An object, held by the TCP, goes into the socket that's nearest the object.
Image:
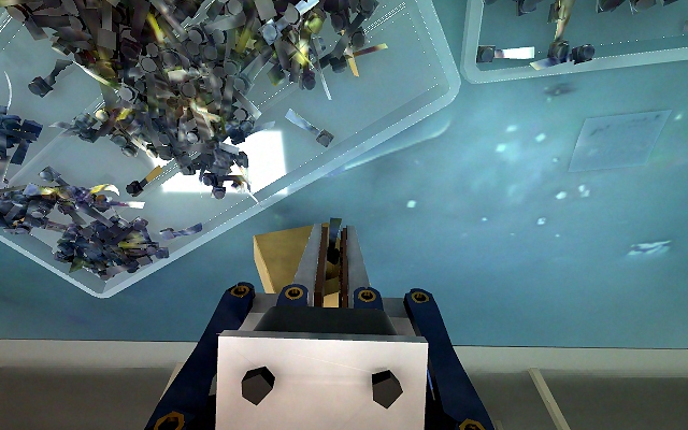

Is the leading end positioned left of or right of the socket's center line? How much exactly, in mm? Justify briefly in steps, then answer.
Leading end at [332, 260], socket at [328, 270]
Gap along the axis ≈ 9.5 mm
Pushed straight in, it lands at [330, 272]
Its miss has a component of 2.7 px right
Scale that way ≈ 1.74 px/mm
Offset = 2.7 / 1.74 = 1.6 mm
=> right, 1.6 mm

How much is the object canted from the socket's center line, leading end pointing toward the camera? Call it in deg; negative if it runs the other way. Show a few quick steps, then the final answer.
Leading end at [332, 260]
20 mm back along its center line: [337, 230]
If it were straight, that would be at [336, 232]
The difference has a component of 1.3 px away from the camera
At about 1.17 px/mm, that's 1.3 / 1.17 = 1.1 mm
Its back end leans asin(1.1 / 20) = 3° that way, so its leading end points toward the camera
=> 3

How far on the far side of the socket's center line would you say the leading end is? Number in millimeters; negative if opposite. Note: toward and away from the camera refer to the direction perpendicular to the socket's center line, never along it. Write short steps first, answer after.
Leading end at [332, 260], socket at [328, 270]
Gap along the axis ≈ 9.5 mm
Pushed straight in, it lands at [330, 272]
Its miss has a component of 1.2 px toward the camera
Scale that way ≈ 1.25 px/mm
Offset = 1.2 / 1.25 = 1.0 mm
=> -1.0

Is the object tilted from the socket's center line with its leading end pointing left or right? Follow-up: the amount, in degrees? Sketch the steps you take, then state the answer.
Leading end at [332, 260]
20 mm back along its center line: [337, 230]
If it were straight, that would be at [336, 232]
The difference has a component of 0.5 px right
At about 1.92 px/mm, that's 0.5 / 1.92 = 0.3 mm
Its back end leans asin(0.3 / 20) = 1° that way, so its leading end points left
=> left, 1°

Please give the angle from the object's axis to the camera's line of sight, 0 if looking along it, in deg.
50°

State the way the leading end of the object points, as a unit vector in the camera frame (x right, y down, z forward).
[-0.15, 0.84, 0.52]

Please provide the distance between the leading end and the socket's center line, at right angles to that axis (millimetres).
1.8 mm
